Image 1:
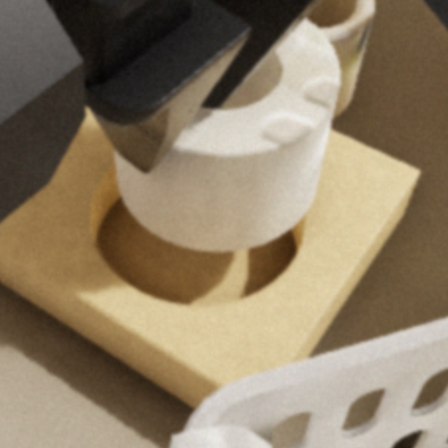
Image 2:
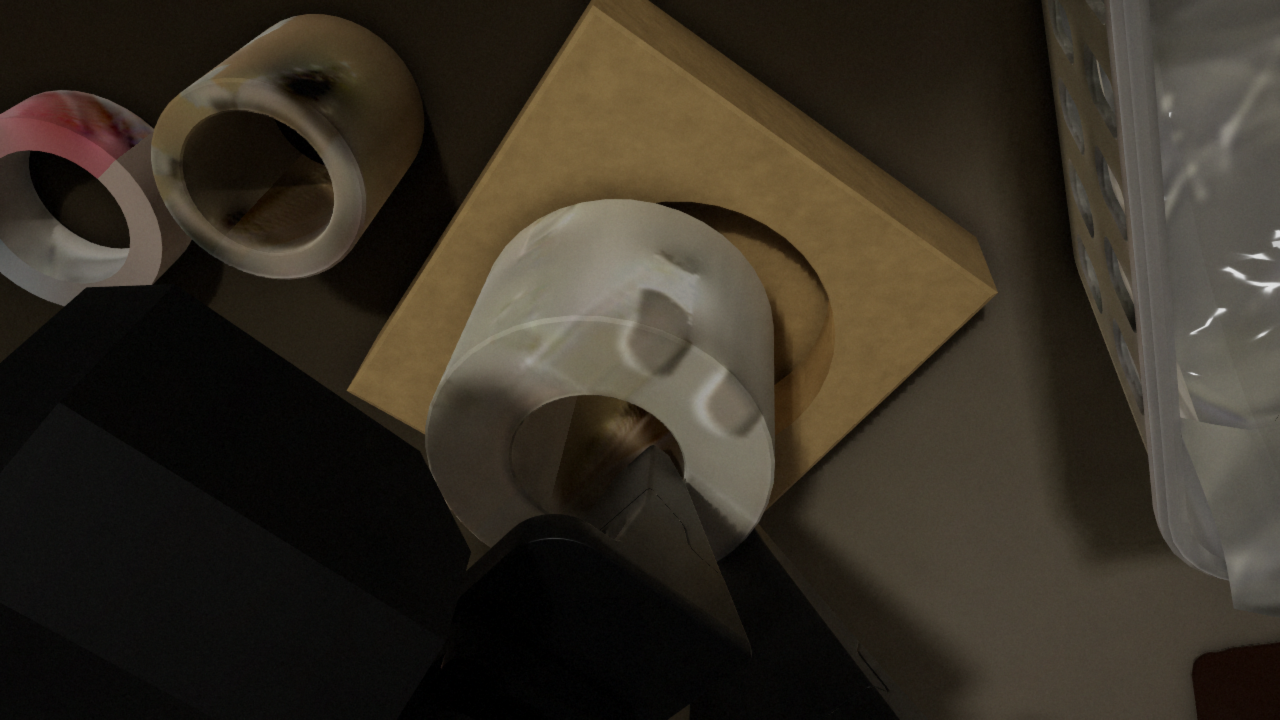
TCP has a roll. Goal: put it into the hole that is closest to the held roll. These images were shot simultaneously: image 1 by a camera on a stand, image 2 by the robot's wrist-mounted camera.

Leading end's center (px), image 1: (216, 169)
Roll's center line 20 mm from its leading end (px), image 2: (613, 391)
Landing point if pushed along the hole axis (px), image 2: (629, 315)
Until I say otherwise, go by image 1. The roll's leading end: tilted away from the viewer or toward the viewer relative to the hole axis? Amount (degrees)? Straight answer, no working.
1 degree toward
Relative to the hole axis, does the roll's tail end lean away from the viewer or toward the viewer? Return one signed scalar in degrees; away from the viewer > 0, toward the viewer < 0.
+1
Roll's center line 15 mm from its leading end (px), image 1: (218, 136)
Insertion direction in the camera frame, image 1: [0.06, 0.57, 0.82]
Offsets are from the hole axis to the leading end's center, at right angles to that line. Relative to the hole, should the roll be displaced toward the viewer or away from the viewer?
Toward the viewer
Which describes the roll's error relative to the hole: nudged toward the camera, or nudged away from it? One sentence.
It's nudged away from the camera.
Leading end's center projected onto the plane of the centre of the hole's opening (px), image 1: (214, 184)
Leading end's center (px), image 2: (625, 333)
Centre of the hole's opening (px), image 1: (196, 212)
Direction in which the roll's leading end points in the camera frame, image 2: [0.10, -0.56, 0.82]
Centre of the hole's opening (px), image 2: (680, 341)
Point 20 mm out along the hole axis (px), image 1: (198, 171)
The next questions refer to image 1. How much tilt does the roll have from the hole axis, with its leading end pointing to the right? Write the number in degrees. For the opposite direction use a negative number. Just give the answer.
+1
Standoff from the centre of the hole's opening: 7.1 mm
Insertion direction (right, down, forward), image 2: [0.09, -0.56, 0.82]
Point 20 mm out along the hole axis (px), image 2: (674, 396)
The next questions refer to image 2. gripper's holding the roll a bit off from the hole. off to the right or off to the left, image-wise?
to the left
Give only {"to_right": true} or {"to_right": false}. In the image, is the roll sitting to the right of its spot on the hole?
{"to_right": false}
